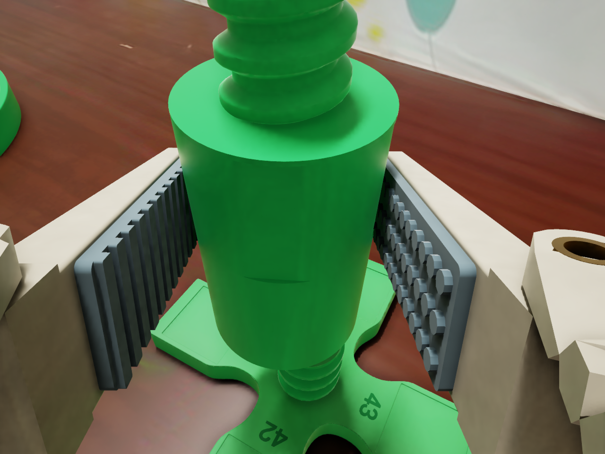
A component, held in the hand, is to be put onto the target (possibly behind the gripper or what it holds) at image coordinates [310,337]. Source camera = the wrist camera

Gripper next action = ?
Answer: Shift the component 8 mm right and 4 mm farther from the camera. Then slide it straight on.

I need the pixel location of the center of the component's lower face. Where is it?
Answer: (286, 303)

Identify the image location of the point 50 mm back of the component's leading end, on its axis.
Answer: (285, 167)

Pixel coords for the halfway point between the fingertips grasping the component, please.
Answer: (285, 192)

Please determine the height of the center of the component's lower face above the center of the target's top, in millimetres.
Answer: 25 mm

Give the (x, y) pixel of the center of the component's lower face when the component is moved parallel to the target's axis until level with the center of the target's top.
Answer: (286, 345)
